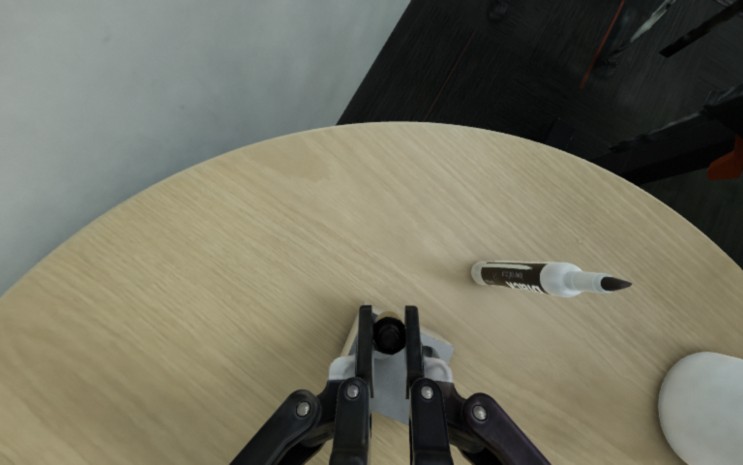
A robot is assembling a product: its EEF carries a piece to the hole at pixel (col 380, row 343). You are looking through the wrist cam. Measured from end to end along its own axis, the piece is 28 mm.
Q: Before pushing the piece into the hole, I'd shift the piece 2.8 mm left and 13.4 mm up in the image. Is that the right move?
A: No. That move goes the wrong way. Tilt the piece's rear end 7° right, pivoting on its leading end. Shift the piece 2.8 mm left and 13.4 mm down in the image. Then push it straight in.
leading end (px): [388, 325]
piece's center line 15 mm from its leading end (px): [389, 332]
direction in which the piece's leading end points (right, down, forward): [0.04, 0.09, 0.99]
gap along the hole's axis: 14.6 mm
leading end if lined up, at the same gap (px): [383, 350]
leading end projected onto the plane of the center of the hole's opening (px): [385, 320]
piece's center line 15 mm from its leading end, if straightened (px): [392, 331]
